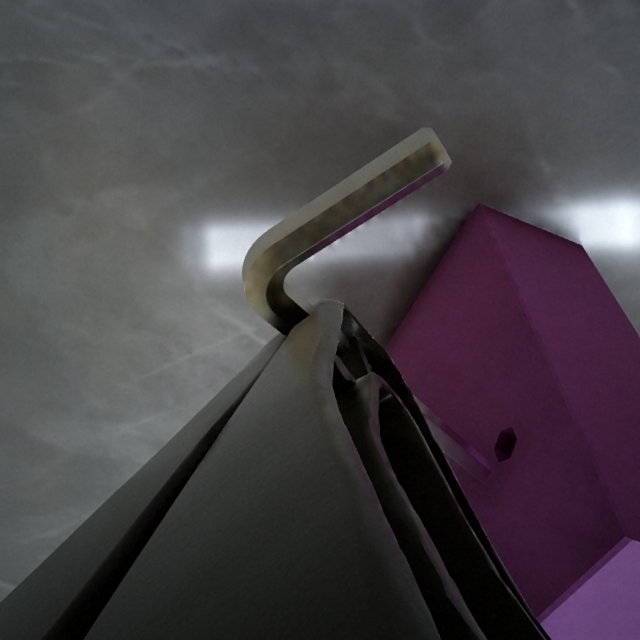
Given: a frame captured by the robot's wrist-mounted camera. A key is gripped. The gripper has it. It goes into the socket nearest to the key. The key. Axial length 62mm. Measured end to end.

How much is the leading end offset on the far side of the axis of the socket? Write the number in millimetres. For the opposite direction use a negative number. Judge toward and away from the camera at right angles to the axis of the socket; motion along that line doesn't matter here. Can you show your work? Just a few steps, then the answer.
Leading end at (478, 472), socket at (505, 444)
Gap along the axis ≈ 3.8 mm
Pushed straight in, it lands at (499, 478)
Its miss has a component of 2.9 px nearer to the camera
Scale that way ≈ 3.52 px/mm
Offset = 2.9 / 3.52 = 0.8 mm
Final answer: -0.8

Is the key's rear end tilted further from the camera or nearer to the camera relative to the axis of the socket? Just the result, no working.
Nearer

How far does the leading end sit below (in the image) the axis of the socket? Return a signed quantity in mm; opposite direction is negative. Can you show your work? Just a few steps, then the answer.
Leading end at (478, 472), socket at (505, 444)
Gap along the axis ≈ 3.8 mm
Pushed straight in, it lands at (499, 478)
Its miss has a component of 34.0 px toward the bottom of the picture
Scale that way ≈ 6.33 px/mm
Offset = 34.0 / 6.33 = 5.4 mm
Final answer: 5.4

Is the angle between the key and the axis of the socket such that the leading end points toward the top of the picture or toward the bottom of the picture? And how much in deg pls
Down, 13°

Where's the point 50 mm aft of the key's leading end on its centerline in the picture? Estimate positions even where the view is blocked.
(303, 318)

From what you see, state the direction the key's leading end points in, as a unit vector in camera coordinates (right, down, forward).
[0.53, 0.48, 0.70]

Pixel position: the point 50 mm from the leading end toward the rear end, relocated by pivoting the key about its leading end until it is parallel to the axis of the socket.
(170, 382)

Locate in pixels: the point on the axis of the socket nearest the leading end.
(485, 438)

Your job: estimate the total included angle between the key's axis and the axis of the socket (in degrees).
34°
